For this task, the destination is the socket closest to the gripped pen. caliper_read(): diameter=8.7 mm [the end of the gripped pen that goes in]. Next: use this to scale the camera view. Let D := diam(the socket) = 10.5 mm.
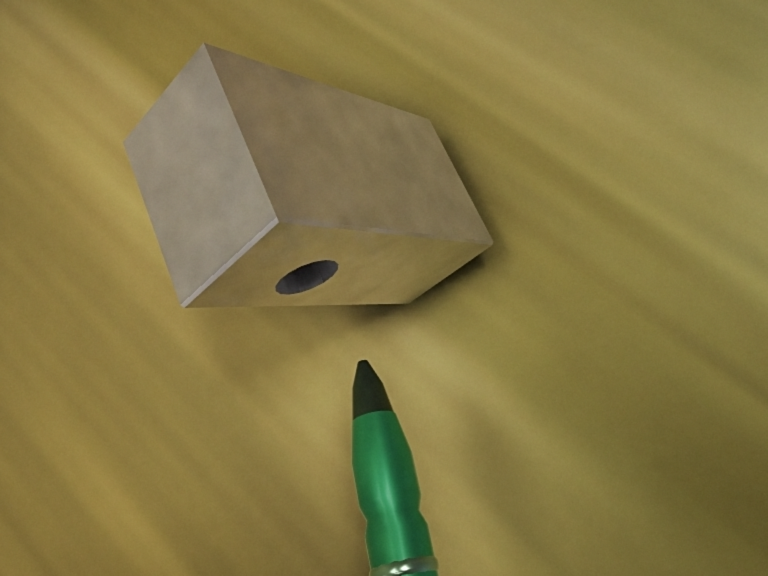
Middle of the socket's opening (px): (307, 277)
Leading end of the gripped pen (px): (362, 361)
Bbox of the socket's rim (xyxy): [275, 259, 338, 294]
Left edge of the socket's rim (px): (275, 291)
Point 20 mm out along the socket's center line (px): (356, 395)
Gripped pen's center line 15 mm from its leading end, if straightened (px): (402, 454)
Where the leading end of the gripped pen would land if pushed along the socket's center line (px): (325, 274)
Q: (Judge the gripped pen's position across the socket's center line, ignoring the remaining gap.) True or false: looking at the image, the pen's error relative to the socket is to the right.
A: True
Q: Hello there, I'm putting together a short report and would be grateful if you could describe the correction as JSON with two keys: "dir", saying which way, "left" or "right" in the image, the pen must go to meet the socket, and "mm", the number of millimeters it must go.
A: {"dir": "left", "mm": 2.7}
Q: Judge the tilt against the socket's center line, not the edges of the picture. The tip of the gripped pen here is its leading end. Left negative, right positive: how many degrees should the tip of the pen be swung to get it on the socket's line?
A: -11°
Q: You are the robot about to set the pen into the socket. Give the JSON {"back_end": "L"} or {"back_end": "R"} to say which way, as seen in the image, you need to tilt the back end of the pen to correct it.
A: {"back_end": "R"}
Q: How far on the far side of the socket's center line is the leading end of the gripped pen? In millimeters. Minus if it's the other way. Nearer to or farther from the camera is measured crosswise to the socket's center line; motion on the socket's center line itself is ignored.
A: 1.9
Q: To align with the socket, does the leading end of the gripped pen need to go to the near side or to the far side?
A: Near side
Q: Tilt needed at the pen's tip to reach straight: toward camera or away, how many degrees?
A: Toward, 8°
